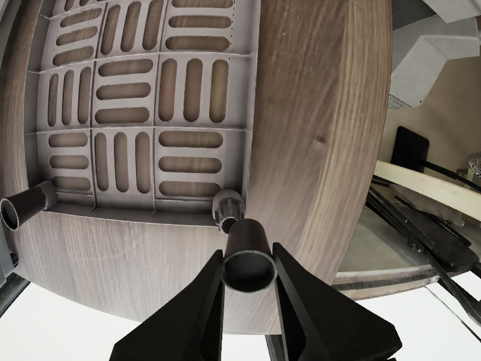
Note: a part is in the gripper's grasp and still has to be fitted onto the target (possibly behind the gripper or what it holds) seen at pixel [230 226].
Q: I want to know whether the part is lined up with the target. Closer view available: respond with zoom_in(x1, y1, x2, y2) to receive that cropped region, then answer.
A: zoom_in(200, 200, 300, 300)
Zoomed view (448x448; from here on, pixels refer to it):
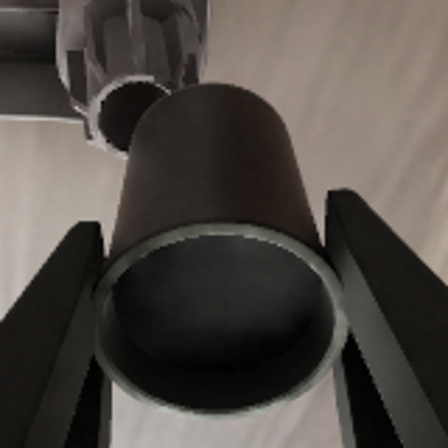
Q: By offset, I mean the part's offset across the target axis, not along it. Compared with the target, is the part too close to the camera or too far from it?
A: Too far
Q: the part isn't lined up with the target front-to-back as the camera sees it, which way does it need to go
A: forward, toward the camera
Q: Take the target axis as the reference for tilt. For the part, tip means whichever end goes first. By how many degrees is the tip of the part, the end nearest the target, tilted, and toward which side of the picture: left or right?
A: 6.3° to the right
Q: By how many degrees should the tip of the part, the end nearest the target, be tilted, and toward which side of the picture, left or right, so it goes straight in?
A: 6.3° to the left
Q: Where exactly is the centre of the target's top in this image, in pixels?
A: [137, 117]
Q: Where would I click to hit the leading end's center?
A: [210, 150]
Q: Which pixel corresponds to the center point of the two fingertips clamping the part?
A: [214, 245]
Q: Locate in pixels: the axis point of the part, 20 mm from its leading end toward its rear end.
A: [214, 228]
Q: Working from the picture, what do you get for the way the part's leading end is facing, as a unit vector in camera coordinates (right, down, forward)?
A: [0.00, -0.26, 0.97]
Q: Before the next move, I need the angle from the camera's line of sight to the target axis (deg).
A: 27.2
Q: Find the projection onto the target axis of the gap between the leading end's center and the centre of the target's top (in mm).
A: 3.9
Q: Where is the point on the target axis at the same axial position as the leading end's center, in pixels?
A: [139, 130]
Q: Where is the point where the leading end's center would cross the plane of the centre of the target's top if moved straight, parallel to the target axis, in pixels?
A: [207, 137]
